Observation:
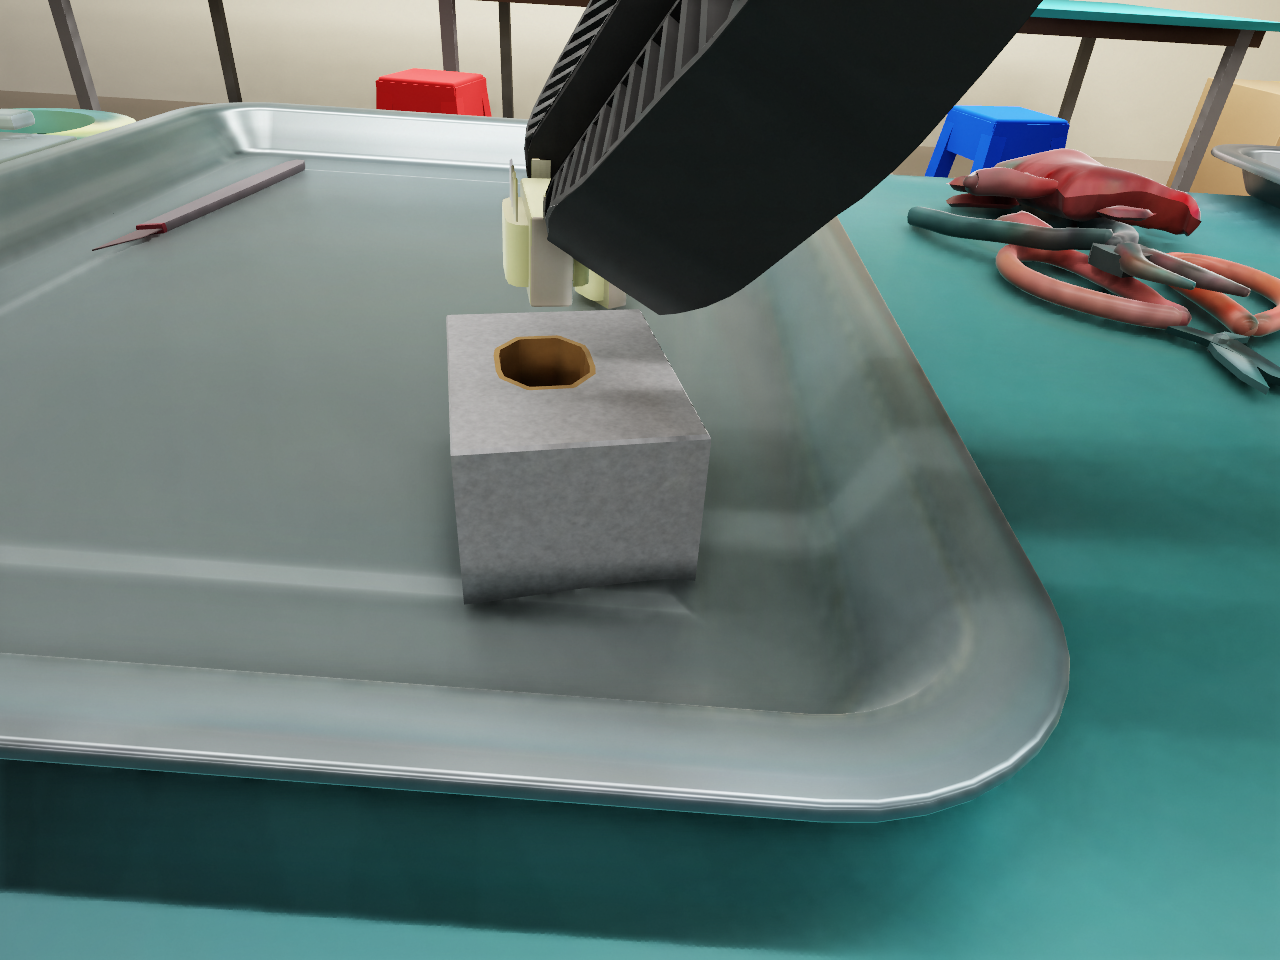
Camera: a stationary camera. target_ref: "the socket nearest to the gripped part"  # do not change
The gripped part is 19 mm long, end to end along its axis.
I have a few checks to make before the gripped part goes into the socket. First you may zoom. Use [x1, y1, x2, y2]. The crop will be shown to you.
[400, 170, 730, 500]
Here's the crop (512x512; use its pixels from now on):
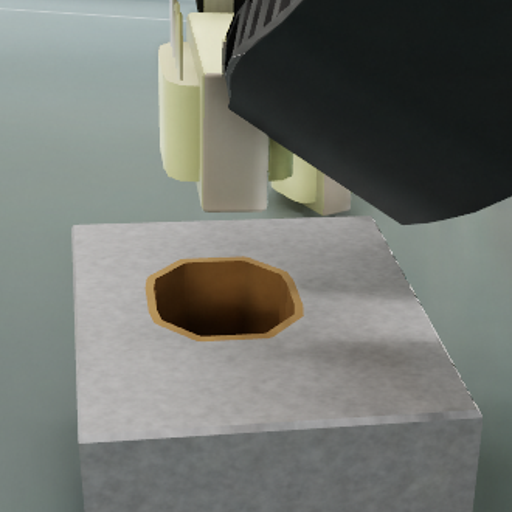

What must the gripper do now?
Tilt the gripped part's rear end 4.8° to the far side, pivoting on its lower end. Move the gripped part 2 mm to the far side. Then slide it straight in.

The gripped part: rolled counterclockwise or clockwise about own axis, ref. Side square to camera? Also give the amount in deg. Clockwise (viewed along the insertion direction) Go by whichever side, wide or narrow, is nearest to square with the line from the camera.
6.7° counterclockwise
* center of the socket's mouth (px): (223, 296)
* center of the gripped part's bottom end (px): (225, 177)
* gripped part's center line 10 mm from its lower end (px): (227, 85)
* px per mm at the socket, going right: 8.8
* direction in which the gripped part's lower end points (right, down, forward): [-0.09, 0.79, 0.61]
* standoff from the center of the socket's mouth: 15 mm
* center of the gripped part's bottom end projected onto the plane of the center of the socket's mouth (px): (227, 301)
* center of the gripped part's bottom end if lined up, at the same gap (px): (221, 172)
